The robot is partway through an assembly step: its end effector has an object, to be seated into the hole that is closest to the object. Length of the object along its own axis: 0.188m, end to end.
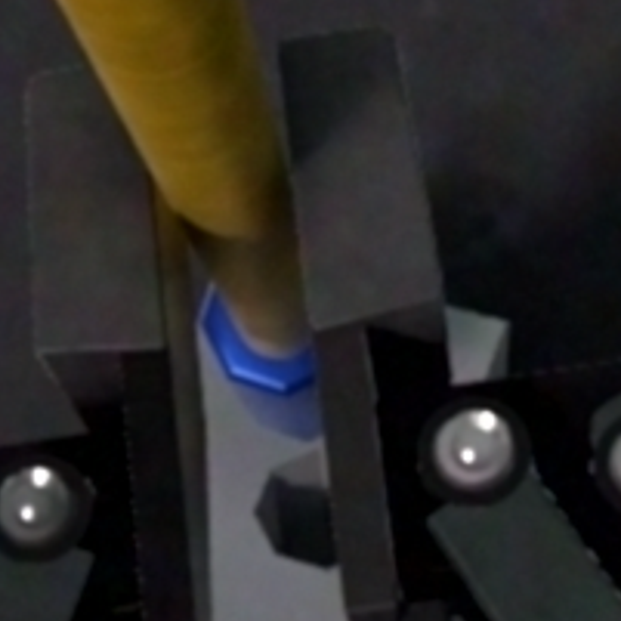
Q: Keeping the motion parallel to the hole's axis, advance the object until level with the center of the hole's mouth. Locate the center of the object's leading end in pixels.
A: (310, 449)
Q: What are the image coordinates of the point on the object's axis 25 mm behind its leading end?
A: (290, 342)
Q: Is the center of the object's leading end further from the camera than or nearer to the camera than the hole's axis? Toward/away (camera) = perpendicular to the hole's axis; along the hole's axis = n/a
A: further
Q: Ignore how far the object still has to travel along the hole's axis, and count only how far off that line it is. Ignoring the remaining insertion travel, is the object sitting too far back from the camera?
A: Yes.
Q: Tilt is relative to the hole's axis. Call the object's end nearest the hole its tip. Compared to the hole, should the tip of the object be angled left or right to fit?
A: Left.
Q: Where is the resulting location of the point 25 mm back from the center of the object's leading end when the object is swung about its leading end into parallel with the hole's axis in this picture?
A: (291, 240)
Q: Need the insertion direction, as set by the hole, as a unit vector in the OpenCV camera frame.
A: [0.03, 0.46, 0.89]
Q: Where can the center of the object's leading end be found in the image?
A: (303, 376)
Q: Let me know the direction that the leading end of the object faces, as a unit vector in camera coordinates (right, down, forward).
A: [0.03, 0.04, 1.00]
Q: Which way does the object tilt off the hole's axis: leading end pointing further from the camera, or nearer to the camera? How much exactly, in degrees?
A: further, 25 deg
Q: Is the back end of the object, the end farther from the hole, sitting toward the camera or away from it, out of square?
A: Toward the camera
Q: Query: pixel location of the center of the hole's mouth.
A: (323, 507)
